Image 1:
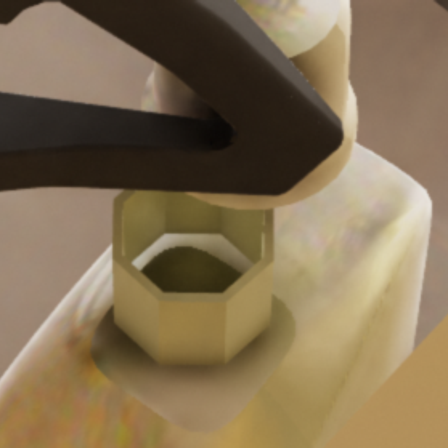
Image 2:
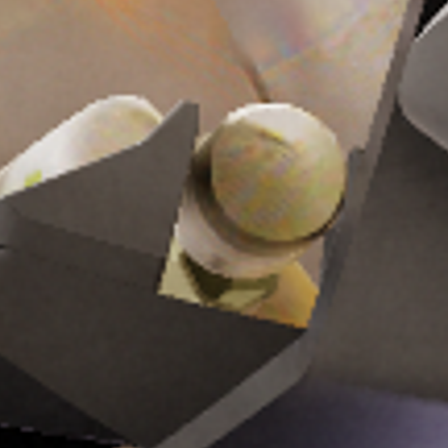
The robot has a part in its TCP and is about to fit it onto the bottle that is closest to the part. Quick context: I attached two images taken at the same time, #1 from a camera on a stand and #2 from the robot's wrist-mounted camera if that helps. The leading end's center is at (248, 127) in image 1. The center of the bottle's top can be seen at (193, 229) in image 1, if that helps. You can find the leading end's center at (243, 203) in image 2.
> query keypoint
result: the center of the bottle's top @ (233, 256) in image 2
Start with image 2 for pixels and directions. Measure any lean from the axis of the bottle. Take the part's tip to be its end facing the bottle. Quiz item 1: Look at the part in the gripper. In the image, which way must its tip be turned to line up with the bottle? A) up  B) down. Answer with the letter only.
A

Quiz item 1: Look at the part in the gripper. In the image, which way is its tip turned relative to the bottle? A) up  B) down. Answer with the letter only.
B

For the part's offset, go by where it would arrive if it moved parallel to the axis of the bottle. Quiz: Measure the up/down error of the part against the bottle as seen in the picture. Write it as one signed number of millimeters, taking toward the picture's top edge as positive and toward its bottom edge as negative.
+10 mm

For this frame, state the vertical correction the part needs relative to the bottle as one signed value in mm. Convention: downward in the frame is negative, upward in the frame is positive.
-10 mm

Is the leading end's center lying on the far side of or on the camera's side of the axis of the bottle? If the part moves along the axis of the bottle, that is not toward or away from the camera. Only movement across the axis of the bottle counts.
Camera's side

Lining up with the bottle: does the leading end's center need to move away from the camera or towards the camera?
Away

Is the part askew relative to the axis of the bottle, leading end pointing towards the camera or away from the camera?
Away

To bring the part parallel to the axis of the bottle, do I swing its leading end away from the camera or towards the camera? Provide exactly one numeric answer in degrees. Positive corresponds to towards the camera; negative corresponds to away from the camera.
10

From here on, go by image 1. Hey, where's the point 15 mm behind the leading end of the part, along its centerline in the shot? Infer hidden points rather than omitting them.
(252, 55)

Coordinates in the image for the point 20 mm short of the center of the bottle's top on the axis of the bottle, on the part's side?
(194, 164)

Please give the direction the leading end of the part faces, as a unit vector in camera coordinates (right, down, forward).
[-0.10, 0.60, 0.80]

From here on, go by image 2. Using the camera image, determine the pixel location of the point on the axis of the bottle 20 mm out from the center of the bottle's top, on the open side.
(276, 250)

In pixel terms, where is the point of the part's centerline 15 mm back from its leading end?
(262, 187)

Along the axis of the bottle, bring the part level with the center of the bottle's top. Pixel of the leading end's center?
(210, 211)

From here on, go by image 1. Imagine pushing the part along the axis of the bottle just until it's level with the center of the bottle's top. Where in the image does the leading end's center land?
(246, 181)
